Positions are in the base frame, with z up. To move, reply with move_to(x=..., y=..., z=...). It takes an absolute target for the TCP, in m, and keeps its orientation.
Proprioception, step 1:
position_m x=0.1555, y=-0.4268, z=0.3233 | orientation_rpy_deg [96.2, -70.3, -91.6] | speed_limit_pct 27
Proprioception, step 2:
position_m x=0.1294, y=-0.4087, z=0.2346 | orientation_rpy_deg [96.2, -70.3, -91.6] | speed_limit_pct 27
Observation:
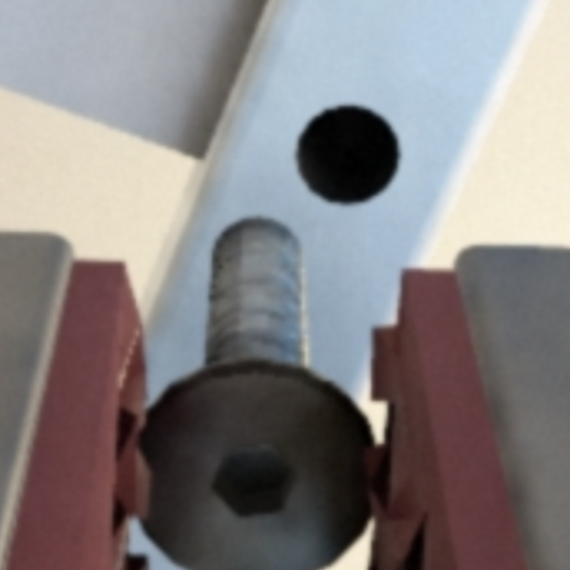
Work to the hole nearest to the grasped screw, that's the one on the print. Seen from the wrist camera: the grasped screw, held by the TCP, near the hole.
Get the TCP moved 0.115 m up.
move_to(x=0.1294, y=-0.4087, z=0.3496)
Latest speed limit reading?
27%
